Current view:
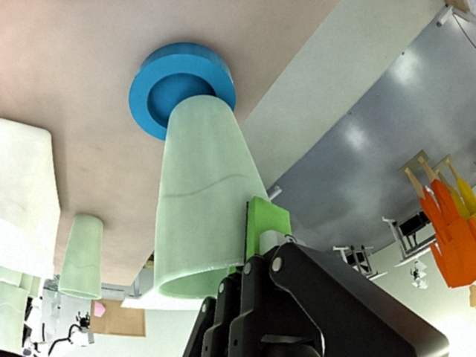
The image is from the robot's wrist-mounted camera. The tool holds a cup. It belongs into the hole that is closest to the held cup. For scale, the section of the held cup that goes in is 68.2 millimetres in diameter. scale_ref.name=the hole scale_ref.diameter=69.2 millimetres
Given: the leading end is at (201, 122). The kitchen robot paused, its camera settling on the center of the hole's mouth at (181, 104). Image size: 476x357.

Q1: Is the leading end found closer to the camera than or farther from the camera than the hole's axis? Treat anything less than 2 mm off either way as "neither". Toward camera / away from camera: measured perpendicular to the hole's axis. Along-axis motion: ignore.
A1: farther
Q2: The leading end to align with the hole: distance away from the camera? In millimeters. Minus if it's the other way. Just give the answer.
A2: -20
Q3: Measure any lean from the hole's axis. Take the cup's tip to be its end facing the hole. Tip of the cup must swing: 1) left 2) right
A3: 2
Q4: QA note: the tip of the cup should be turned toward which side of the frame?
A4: Right
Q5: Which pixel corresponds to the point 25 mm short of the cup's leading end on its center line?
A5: (203, 137)
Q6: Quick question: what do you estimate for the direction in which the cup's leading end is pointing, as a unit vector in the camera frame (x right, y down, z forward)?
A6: [-0.19, -0.77, 0.61]
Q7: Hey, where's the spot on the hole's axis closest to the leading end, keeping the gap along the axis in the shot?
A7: (181, 106)
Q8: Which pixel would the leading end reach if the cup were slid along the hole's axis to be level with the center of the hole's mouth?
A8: (201, 120)
